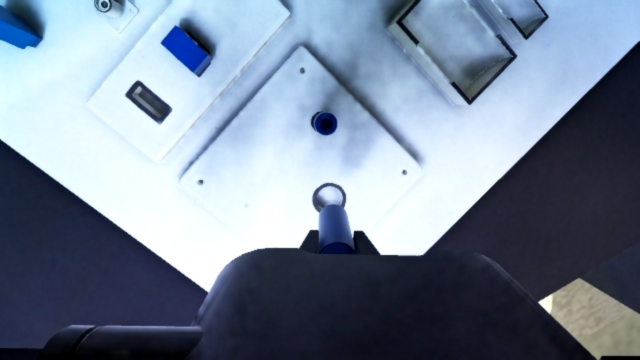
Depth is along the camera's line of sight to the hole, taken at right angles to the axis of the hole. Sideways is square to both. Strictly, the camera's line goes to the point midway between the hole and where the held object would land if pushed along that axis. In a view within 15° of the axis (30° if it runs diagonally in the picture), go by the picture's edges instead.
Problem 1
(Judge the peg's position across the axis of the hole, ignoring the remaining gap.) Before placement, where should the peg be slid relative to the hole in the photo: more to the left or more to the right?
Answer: It should be slid more to the right.

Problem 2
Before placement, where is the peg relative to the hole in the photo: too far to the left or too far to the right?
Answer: It's too far to the left.

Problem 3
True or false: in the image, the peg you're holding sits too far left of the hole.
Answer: True

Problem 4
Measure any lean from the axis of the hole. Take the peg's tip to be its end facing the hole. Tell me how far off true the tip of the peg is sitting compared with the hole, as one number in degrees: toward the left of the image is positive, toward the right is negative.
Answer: -6.6°

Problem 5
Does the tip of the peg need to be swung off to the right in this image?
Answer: No.
